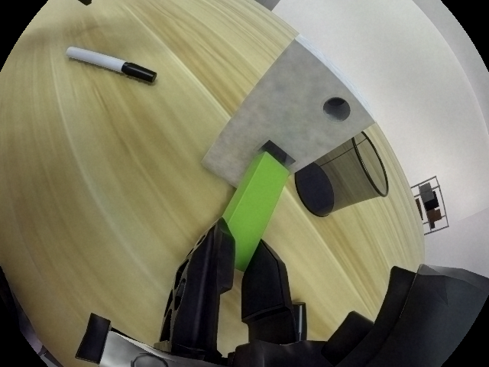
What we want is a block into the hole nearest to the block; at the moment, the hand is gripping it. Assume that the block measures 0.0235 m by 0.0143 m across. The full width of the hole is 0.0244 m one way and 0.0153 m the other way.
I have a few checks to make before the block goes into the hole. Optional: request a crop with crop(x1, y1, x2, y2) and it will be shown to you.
crop(220, 130, 360, 270)
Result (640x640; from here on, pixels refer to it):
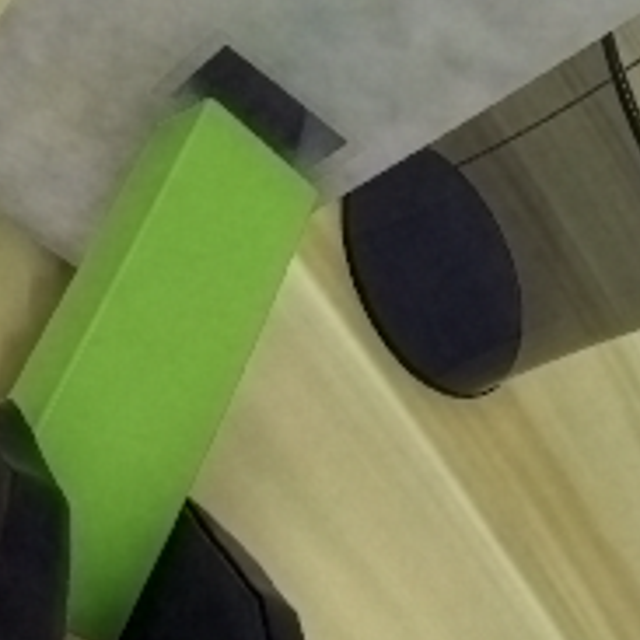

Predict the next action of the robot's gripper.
Swing the block's rear end 5° right and 9° toward the camera, pivoting on its leading end. Roll it 6° counterclockwise, as seen from its rear end. Shift the block 0.9 mm right and 4.7 mm toward the camera. Then slide it straight in.

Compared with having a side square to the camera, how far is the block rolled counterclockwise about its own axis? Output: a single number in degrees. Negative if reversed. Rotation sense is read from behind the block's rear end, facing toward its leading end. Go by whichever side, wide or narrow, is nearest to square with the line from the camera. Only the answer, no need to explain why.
-27
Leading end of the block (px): (239, 156)
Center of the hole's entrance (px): (258, 118)
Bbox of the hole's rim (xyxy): [168, 44, 349, 184]
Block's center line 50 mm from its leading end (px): (95, 449)
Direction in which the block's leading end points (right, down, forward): [0.43, -0.81, 0.40]
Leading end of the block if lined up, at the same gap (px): (251, 138)
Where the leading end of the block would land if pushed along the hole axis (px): (246, 136)
